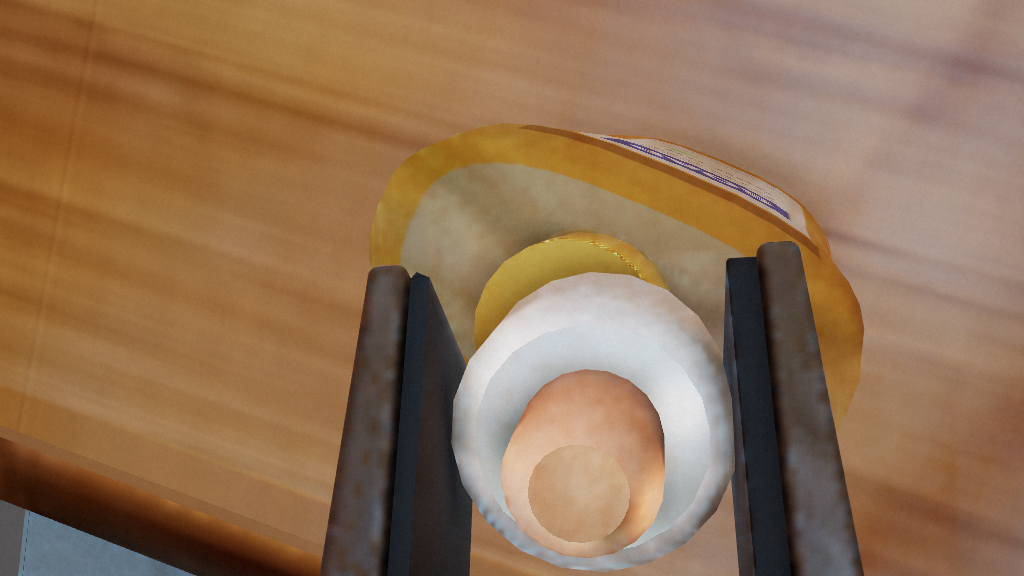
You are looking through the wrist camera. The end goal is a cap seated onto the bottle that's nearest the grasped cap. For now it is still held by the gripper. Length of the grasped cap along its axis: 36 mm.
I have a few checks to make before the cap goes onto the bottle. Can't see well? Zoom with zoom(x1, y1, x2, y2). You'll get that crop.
zoom(350, 86, 840, 576)
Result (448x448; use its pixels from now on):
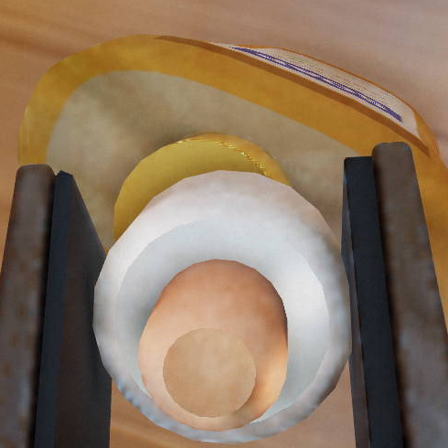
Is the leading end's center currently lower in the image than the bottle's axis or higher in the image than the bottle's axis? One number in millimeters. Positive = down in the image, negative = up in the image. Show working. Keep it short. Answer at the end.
Leading end at x=229, y=283, bottle at x=196, y=227
Gap along the axis ≈ 8.2 mm
Pushed straight on, it lands at x=238, y=271
Its miss has a component of 42.3 px down in the image
Scale that way ≈ 6.88 px/mm
Offset = 42.3 / 6.88 = 6.1 mm
Answer: 6.1
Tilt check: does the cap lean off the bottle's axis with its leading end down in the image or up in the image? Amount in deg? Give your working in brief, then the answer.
Leading end at x=229, y=283
30 mm back along its center line: x=213, y=353
If it were straight, that would be at x=183, y=343
The difference has a component of 8.7 px down in the image
At about 9.22 px/mm, that's 8.7 / 9.22 = 0.9 mm
Its tail end leans asin(0.9 / 30) = 2° that way, so its leading end points up in the image
Answer: up, 2 deg
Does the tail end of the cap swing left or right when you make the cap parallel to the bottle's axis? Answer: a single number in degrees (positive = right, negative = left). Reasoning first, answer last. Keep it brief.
Leading end at x=229, y=283
30 mm back along its center line: x=213, y=353
If it were straight, that would be at x=183, y=343
The difference has a component of 29.9 px right
At about 9.33 px/mm, that's 29.9 / 9.33 = 3.2 mm
Its tail end leans asin(3.2 / 30) = 6° that way, so its leading end points left
Answer: -6
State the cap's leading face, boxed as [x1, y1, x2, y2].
[116, 170, 346, 393]
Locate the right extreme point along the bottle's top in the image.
x=285, y=231
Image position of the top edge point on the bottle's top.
x=197, y=139
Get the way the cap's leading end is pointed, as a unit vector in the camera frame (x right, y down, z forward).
[0.14, -0.15, 0.98]
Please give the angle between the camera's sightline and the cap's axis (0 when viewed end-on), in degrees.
15 deg
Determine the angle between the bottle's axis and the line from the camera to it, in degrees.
14 deg
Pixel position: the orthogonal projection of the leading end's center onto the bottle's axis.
x=185, y=237
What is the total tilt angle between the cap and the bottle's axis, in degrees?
6 deg
